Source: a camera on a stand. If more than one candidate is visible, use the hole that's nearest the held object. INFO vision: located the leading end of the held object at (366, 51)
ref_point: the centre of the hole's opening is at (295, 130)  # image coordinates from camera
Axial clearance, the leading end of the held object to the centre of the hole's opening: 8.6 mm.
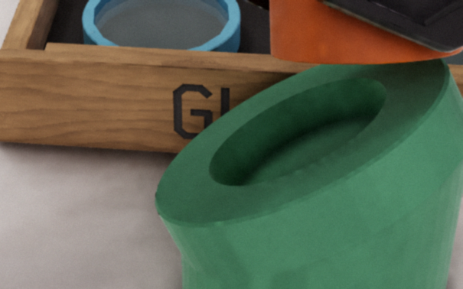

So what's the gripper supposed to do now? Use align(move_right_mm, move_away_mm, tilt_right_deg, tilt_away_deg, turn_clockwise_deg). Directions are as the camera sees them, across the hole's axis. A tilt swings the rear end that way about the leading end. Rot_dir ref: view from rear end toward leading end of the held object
align(-18.6, 1.2, -25, -10, 0)
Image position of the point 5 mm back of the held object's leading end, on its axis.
(365, 24)
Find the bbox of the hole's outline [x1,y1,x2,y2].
[209, 78, 386, 185]
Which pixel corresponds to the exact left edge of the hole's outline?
(209, 172)
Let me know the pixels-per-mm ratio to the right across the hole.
5.2
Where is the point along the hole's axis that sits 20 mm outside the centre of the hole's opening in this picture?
(251, 42)
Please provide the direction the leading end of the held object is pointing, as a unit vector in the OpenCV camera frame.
[0.05, 0.97, 0.23]
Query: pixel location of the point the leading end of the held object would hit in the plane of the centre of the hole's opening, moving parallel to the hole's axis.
(384, 89)
